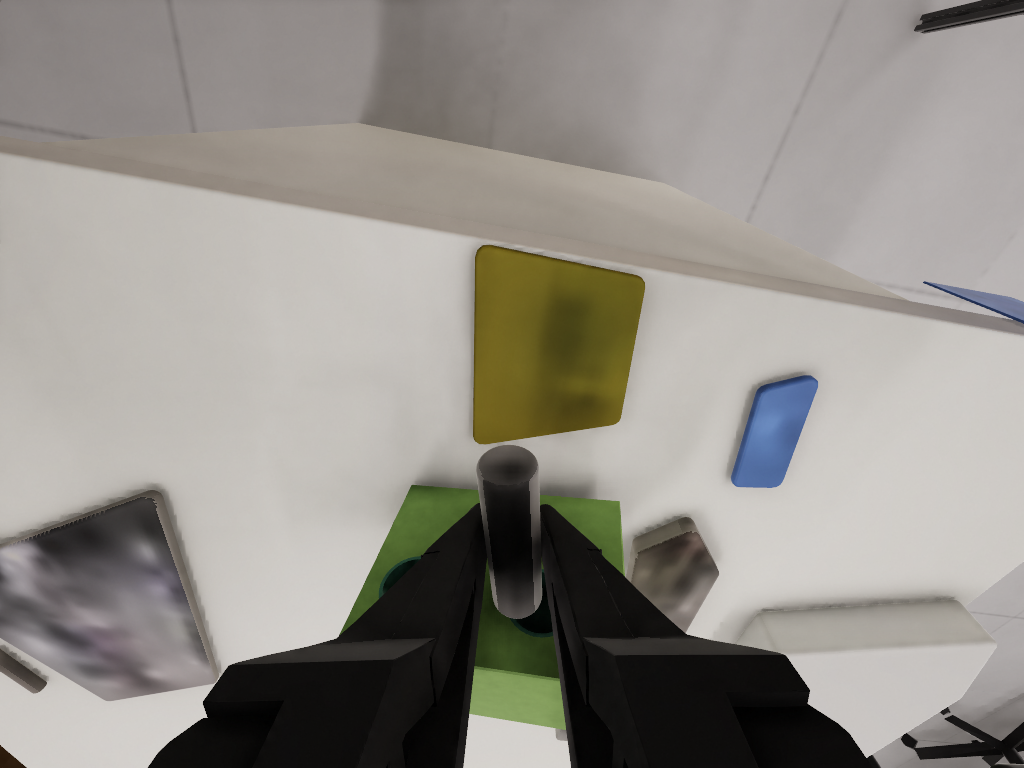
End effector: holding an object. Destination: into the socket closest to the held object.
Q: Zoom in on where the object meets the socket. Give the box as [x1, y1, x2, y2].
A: [390, 450, 640, 700]
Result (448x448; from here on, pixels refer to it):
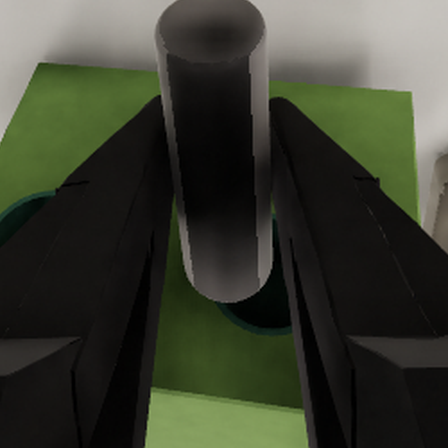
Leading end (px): (228, 263)
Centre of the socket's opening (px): (271, 270)
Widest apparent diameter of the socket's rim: 115 px
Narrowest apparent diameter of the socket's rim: 109 px
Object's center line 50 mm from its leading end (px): (213, 66)
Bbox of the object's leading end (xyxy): [185, 224, 272, 307]
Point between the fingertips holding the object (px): (222, 149)
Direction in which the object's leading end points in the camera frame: [0.05, 0.85, 0.53]
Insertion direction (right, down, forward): [0.06, 0.84, 0.53]
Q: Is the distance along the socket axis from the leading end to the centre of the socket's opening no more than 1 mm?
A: No
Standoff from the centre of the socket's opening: 5.6 mm
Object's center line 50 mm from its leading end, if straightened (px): (212, 66)
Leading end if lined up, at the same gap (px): (270, 252)
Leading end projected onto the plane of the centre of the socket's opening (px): (230, 281)
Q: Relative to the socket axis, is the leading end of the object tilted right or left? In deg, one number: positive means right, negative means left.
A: 0
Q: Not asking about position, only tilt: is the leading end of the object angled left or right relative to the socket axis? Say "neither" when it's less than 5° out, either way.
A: neither
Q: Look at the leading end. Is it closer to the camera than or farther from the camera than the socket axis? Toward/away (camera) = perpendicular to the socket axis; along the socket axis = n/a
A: Closer
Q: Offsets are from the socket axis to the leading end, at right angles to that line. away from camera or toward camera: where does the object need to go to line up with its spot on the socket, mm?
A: away from camera, 1.6 mm
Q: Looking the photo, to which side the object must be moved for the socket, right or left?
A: Right
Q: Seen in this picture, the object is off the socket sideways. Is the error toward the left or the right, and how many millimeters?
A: Toward the left, 7.7 mm
